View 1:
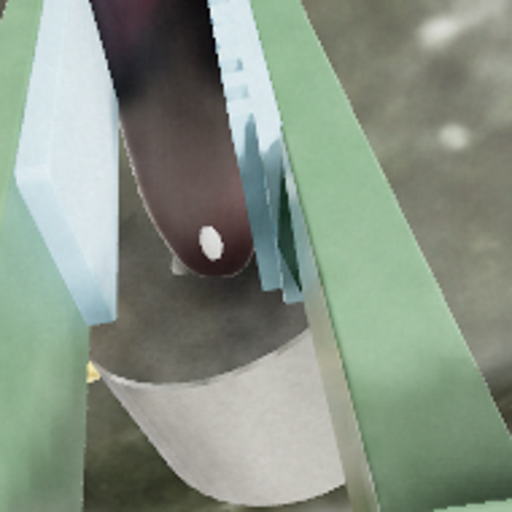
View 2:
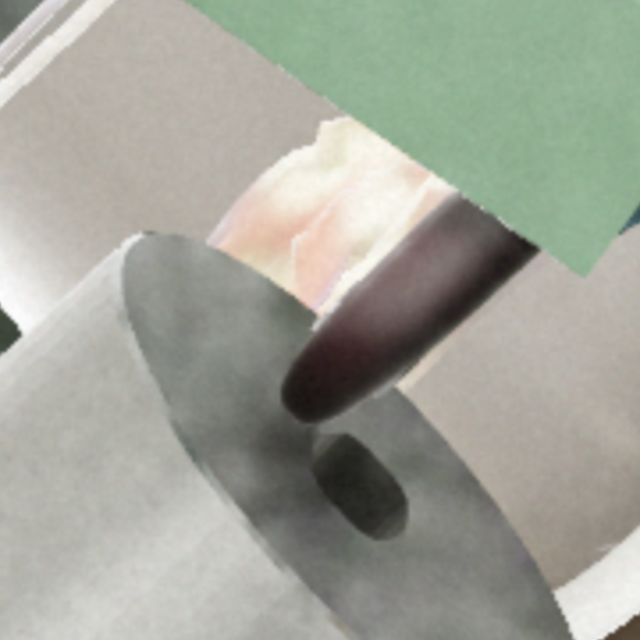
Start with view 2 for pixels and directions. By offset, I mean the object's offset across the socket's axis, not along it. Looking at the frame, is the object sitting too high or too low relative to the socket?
Too high
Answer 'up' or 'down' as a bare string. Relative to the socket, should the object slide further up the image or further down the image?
down
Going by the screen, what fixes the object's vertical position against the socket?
Bring it lower
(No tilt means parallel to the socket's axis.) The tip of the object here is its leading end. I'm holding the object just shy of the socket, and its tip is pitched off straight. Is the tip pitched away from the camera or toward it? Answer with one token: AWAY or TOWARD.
AWAY
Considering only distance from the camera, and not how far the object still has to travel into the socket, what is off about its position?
It is too close to the camera
